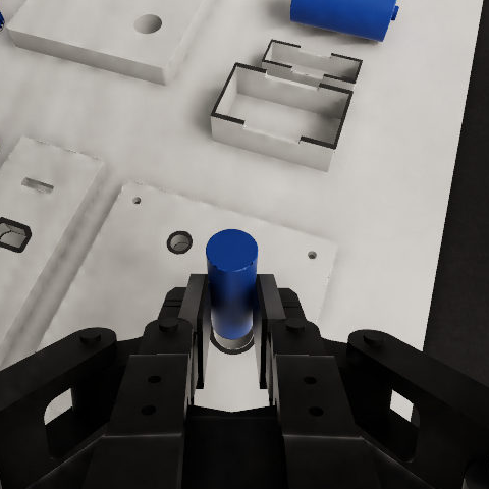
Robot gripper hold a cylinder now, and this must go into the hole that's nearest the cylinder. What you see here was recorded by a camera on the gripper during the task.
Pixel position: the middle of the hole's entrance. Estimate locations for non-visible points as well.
(233, 329)
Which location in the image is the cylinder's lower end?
(232, 321)
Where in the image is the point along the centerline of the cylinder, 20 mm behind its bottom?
(232, 296)
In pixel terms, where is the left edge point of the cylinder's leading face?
(211, 321)
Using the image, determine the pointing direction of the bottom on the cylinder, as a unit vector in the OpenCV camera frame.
[0.00, 0.58, 0.81]
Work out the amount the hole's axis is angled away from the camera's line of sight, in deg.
15
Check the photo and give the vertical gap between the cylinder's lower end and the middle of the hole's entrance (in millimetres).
21
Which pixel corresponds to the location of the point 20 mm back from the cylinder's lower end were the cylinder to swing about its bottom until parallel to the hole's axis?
(231, 305)
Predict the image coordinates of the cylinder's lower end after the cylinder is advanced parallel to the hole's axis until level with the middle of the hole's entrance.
(232, 334)
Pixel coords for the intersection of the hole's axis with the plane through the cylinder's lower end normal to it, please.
(233, 315)
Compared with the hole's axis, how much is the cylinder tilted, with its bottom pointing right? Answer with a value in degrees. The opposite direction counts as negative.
-1
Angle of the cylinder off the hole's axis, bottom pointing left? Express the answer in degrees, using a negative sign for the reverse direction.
+1
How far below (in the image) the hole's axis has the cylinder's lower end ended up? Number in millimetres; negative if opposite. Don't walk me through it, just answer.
+2
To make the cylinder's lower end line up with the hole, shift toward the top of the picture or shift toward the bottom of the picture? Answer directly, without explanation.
up
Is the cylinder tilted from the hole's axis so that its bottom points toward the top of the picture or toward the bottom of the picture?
down
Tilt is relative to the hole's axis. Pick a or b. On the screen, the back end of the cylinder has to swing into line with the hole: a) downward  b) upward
a
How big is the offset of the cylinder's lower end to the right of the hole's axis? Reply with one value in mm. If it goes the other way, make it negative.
0
